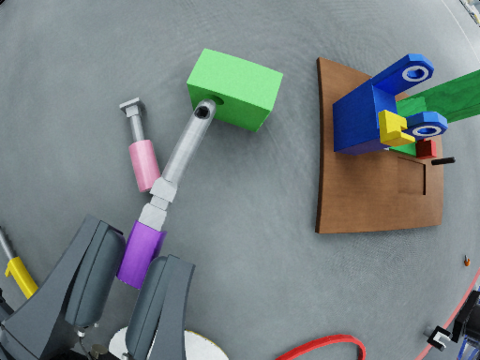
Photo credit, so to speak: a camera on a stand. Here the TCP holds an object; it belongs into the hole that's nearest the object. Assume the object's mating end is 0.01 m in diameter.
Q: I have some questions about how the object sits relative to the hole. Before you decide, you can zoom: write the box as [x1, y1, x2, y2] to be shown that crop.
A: [150, 90, 260, 200]
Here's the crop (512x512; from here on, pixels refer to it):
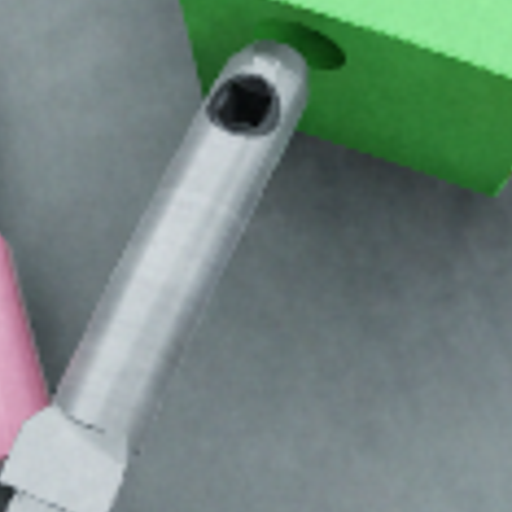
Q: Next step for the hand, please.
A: Swing the object's rear end 5 degrees to the right and 8 degrees away from the viewer, pivoting on its leading end. Move the object 1.3 mm to the right and 1.2 mm toward the viewer. Then guide it straight in.
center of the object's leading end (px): (280, 58)
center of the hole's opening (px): (298, 45)
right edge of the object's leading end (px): (312, 73)
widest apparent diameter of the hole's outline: 99 px
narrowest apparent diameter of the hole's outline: 39 px
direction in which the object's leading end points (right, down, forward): [0.35, -0.90, 0.24]
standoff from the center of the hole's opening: 1.8 mm
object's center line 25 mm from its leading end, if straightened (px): (199, 263)
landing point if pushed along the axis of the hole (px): (286, 44)
